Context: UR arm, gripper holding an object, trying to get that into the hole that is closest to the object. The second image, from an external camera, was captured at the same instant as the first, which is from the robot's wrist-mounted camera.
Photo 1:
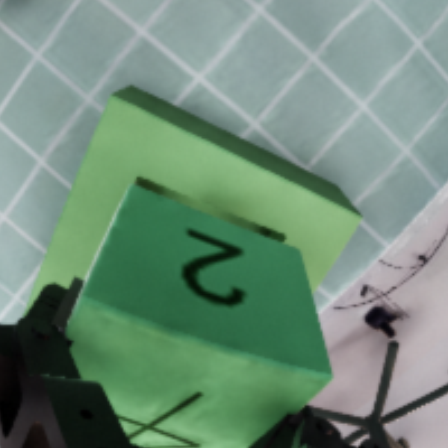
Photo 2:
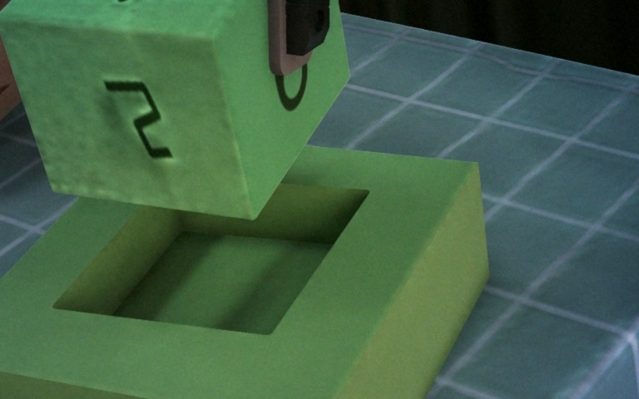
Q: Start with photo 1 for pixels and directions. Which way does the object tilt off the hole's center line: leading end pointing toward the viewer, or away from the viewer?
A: toward

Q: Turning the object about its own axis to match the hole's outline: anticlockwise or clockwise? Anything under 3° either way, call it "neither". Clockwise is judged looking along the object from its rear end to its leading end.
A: neither

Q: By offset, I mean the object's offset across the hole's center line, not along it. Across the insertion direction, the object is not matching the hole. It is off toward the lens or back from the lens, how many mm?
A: Toward the lens, 13.5 mm.

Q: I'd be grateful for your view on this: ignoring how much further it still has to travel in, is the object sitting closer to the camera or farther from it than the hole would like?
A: closer
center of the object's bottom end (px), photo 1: (176, 285)
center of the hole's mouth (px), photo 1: (177, 273)
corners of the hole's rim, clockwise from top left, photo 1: (141, 168), (287, 236), (208, 356), (80, 300)
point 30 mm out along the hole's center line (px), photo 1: (172, 308)
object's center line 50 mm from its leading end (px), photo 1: (162, 384)
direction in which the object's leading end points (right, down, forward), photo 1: [0.06, -0.33, 0.94]
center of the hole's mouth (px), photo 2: (216, 247)
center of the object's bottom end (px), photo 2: (205, 134)
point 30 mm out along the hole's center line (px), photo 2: (198, 166)
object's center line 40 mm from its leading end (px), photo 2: (179, 25)
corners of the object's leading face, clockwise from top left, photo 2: (166, 53), (351, 78), (252, 229), (51, 193)
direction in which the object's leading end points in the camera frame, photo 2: [0.14, 0.76, 0.63]
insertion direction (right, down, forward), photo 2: [0.14, 0.83, 0.53]
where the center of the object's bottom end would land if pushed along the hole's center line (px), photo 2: (224, 222)
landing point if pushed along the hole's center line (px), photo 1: (182, 248)

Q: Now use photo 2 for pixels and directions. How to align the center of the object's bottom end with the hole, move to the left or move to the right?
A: left

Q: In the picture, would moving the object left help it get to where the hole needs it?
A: Yes
